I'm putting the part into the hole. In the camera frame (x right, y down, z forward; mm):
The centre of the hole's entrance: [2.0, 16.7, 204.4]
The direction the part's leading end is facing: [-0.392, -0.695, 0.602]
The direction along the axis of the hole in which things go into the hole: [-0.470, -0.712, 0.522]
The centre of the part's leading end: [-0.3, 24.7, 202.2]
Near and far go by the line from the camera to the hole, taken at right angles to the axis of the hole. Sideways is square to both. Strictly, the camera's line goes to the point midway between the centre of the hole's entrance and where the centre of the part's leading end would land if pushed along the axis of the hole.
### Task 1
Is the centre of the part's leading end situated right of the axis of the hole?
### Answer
No
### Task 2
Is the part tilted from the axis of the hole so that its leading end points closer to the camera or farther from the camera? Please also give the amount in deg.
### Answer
Farther, 5°
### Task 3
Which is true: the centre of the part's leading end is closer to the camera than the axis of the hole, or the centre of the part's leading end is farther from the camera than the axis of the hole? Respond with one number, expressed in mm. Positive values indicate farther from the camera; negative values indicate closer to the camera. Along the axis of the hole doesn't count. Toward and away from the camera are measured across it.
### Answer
1
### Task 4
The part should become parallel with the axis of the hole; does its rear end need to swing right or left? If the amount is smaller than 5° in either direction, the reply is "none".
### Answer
none
